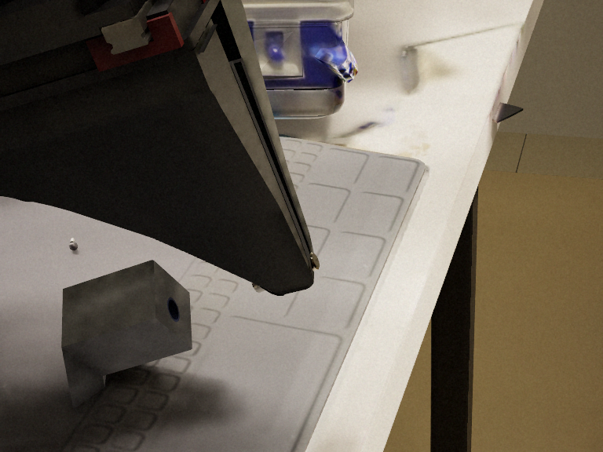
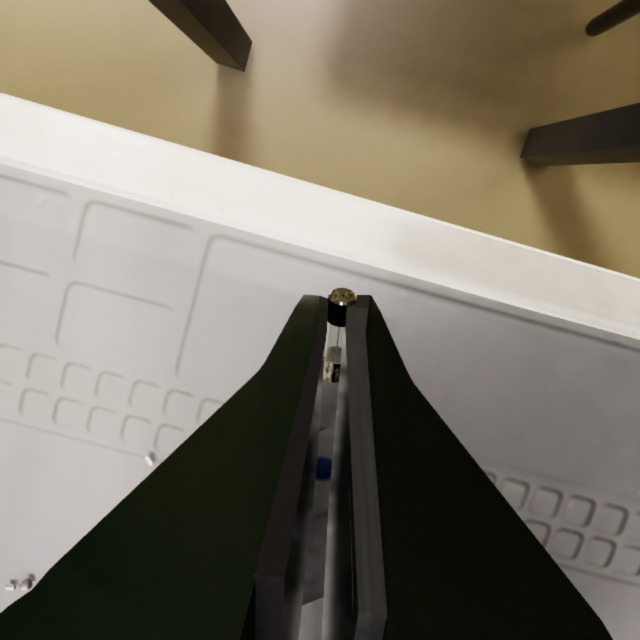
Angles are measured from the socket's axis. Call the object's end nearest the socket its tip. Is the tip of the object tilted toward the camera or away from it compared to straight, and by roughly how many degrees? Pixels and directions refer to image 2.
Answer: Away from the camera, 5°
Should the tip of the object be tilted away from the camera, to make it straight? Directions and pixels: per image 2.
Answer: No
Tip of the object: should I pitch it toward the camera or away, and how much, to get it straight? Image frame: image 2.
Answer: Toward, 5°
